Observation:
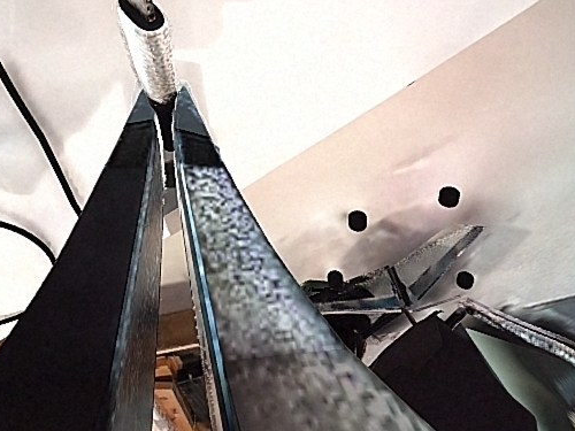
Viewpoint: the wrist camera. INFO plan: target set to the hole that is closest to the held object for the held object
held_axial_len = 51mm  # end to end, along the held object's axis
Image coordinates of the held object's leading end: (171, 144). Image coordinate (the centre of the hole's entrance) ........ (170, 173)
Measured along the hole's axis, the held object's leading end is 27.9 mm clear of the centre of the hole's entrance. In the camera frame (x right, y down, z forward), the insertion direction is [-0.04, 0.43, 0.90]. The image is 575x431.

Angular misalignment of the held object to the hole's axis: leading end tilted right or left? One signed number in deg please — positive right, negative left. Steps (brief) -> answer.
Leading end at (171, 144)
30 mm back along its center line: (154, 68)
If it were straight, that would be at (155, 69)
The difference has a component of 0.8 px left
At about 5.33 px/mm, that's 0.8 / 5.33 = 0.2 mm
Its rear end leans asin(0.2 / 30) = 0° that way
Final answer: 0
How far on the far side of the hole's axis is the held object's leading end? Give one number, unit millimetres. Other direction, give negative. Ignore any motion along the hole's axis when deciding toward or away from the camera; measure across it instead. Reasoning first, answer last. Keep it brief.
Leading end at (171, 144), hole at (170, 173)
Gap along the axis ≈ 27.9 mm
Pushed straight in, it lands at (179, 184)
Its miss has a component of 12.9 px towards the camera
Scale that way ≈ 2.75 px/mm
Offset = 12.9 / 2.75 = 4.7 mm
Final answer: -4.7
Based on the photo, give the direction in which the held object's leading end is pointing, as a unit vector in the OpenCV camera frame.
[-0.03, 0.43, 0.90]
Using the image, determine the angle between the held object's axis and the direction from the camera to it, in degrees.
29
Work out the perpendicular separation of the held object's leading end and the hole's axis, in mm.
5.1
